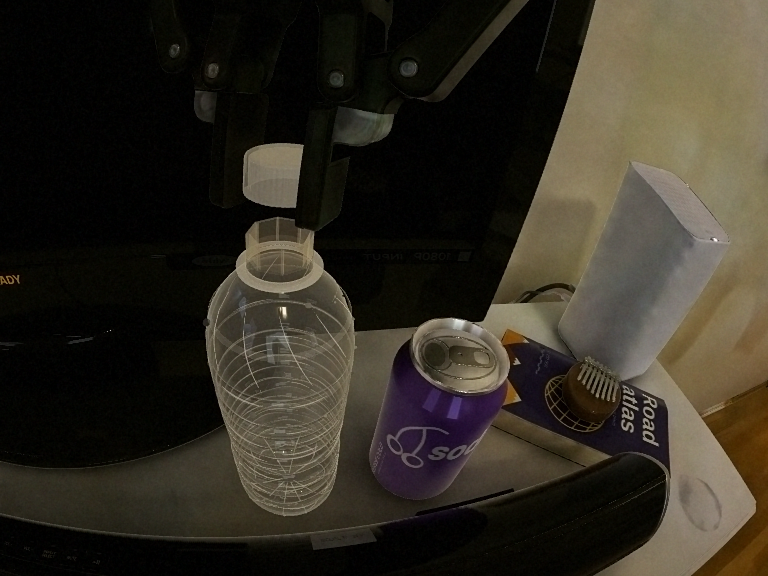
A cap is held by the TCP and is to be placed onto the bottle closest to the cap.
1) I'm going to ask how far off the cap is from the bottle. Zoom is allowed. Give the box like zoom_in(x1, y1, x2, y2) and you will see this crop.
zoom_in(180, 120, 340, 280)
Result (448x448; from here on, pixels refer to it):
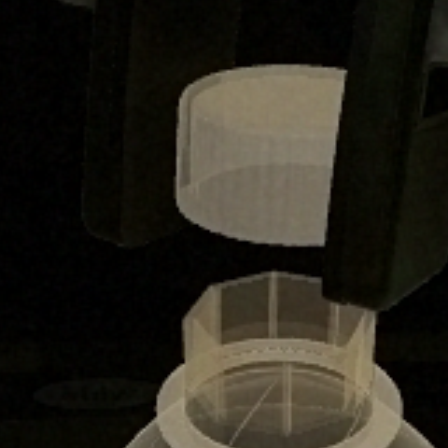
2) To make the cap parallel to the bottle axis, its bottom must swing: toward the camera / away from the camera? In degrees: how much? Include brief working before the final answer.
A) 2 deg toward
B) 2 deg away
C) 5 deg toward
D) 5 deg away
Bottom at (294, 198)
10 mm back along its center line: (298, 121)
If it were straight, that would be at (298, 121)
The difference has a component of 0.9 px away from the camera
At about 2.77 px/mm, that's 0.9 / 2.77 = 0.3 mm
Its upper end leans asin(0.3 / 10) = 2° that way, so its bottom points toward the camera
Answer: B
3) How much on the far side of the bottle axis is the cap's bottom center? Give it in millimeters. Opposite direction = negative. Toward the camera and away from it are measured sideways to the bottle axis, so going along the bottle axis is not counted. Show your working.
Bottom at (294, 198), bottle at (279, 315)
Gap along the axis ≈ 12.8 mm
Pushed straight on, it lands at (290, 290)
Its miss has a component of 25.1 px away from the camera
Scale that way ≈ 3.83 px/mm
Offset = 25.1 / 3.83 = 6.6 mm
Answer: 6.6
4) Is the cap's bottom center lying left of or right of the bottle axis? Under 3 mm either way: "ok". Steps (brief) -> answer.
Bottom at (294, 198), bottle at (279, 315)
Gap along the axis ≈ 12.8 mm
Pushed straight on, it lands at (290, 290)
Its miss has a component of 10.1 px right
Scale that way ≈ 7.92 px/mm
Offset = 10.1 / 7.92 = 1.3 mm
Answer: ok
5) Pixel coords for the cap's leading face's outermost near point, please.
(292, 246)
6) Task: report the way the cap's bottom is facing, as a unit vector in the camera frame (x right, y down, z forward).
[-0.16, 0.81, 0.56]
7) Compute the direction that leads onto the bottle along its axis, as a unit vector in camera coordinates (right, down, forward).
[-0.16, 0.79, 0.59]
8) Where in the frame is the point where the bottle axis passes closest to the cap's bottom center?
(282, 220)
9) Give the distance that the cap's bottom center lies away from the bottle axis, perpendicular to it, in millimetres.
6.7 mm
